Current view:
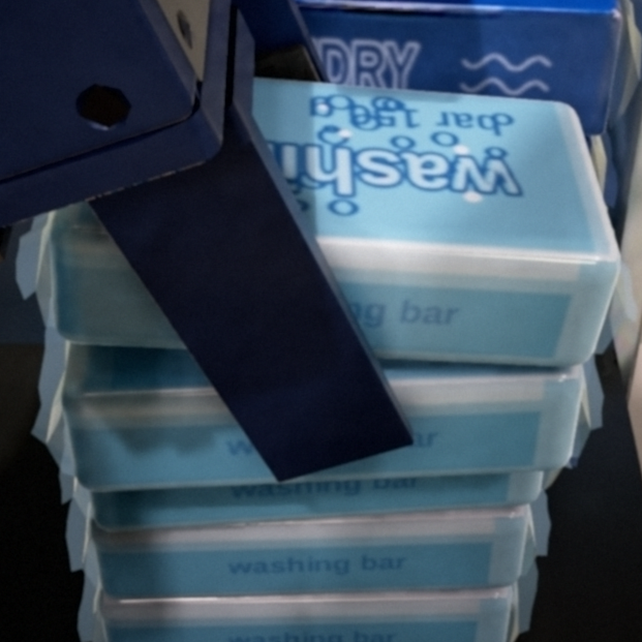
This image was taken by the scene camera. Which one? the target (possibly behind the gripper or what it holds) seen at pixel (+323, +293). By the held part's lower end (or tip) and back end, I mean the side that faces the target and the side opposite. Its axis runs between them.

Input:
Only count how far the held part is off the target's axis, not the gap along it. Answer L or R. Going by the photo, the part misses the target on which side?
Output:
R

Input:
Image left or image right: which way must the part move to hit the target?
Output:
Image left

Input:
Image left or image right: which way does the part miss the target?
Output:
Image right

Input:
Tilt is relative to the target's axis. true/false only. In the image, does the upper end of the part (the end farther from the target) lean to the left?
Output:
false

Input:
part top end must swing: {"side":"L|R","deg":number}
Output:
{"side":"L","deg":6}
